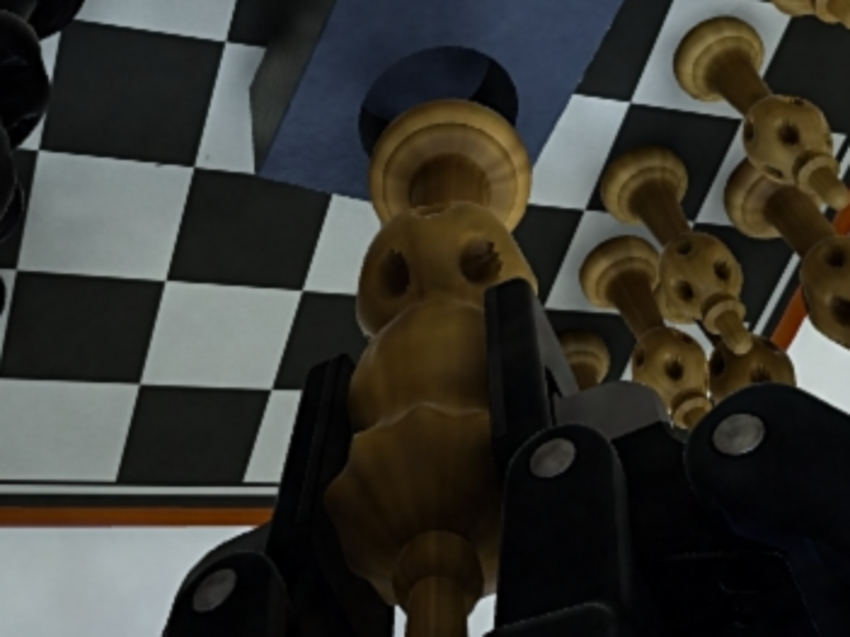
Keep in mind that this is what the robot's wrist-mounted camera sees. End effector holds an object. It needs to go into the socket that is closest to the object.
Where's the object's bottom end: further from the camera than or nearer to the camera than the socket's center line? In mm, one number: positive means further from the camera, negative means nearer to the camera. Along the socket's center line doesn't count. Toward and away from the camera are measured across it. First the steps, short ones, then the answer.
Leading end at [450, 173], socket at [439, 117]
Gap along the axis ≈ 20.0 mm
Pushed straight in, it lands at [431, 121]
Its miss has a component of 1.0 px further from the camera
Scale that way ≈ 3.47 px/mm
Offset = 1.0 / 3.47 = 0.3 mm
Final answer: 0.3

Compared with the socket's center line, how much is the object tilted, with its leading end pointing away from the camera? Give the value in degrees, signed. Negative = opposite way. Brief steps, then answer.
Leading end at [450, 173]
50 mm back along its center line: [447, 295]
If it were straight, that would be at [511, 347]
The difference has a component of 60.2 px nearer to the camera
At about 4.23 px/mm, that's 60.2 / 4.23 = 14.2 mm
Its rear end leans asin(14.2 / 50) = 16° that way, so its leading end points further from the camera
Final answer: 16

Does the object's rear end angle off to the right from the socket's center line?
No
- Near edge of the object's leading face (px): [427, 99]
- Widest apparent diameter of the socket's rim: 164 px
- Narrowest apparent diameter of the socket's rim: 133 px
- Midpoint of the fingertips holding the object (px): [442, 372]
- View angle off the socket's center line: 36 deg
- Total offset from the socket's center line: 2.0 mm
